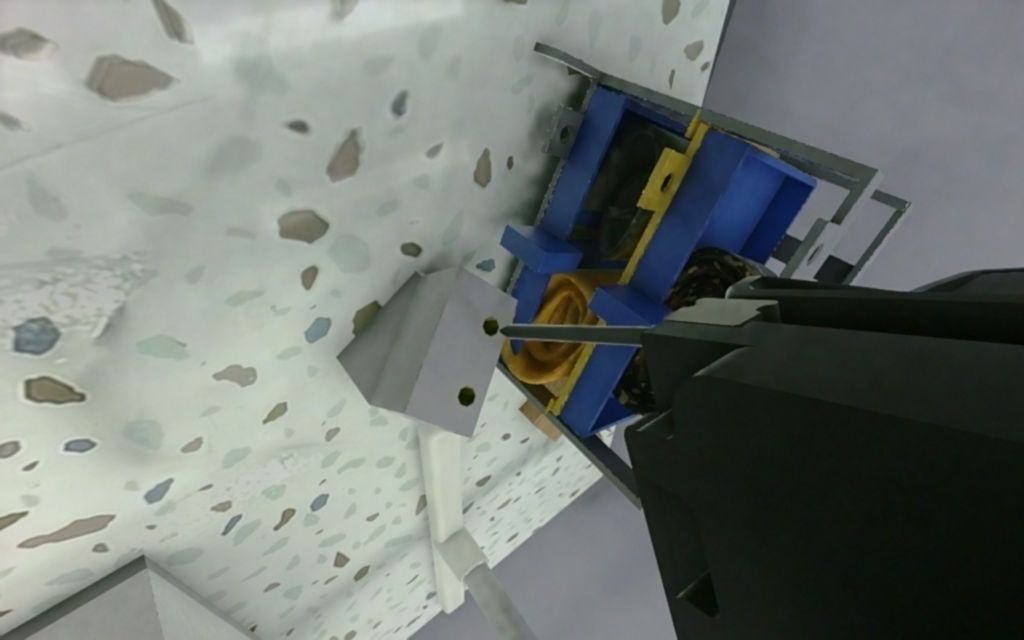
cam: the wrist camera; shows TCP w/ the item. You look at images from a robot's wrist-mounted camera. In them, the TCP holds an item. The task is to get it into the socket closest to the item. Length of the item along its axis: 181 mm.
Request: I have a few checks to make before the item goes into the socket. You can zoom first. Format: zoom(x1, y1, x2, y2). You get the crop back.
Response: zoom(450, 290, 550, 390)
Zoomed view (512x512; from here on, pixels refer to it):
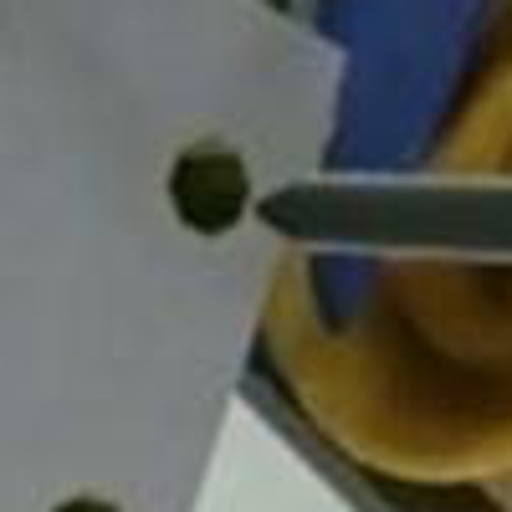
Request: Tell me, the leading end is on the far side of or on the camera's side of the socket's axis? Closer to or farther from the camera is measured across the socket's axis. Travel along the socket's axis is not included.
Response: Camera's side
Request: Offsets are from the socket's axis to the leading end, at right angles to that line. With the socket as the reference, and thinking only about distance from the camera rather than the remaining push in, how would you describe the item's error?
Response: Closer to the camera than the target
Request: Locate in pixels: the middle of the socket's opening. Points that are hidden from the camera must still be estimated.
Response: (210, 186)
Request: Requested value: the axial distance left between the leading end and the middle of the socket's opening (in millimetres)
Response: 13
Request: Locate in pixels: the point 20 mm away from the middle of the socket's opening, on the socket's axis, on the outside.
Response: (337, 177)
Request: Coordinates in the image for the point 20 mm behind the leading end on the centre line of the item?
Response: (403, 215)
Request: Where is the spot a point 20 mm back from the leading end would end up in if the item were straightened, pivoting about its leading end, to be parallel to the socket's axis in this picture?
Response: (398, 202)
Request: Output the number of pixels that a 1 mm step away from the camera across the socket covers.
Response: 8.7
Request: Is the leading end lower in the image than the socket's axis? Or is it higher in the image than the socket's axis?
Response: Lower
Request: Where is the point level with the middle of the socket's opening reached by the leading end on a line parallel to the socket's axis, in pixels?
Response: (182, 214)
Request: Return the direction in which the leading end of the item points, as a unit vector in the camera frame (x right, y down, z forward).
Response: [-0.62, 0.00, 0.79]
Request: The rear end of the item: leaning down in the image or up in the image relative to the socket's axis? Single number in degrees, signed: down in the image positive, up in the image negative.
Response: 3
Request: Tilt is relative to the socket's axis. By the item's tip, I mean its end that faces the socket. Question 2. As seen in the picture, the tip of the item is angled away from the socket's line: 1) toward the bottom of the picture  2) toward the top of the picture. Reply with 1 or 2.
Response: 2
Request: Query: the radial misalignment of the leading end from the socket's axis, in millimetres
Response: 4
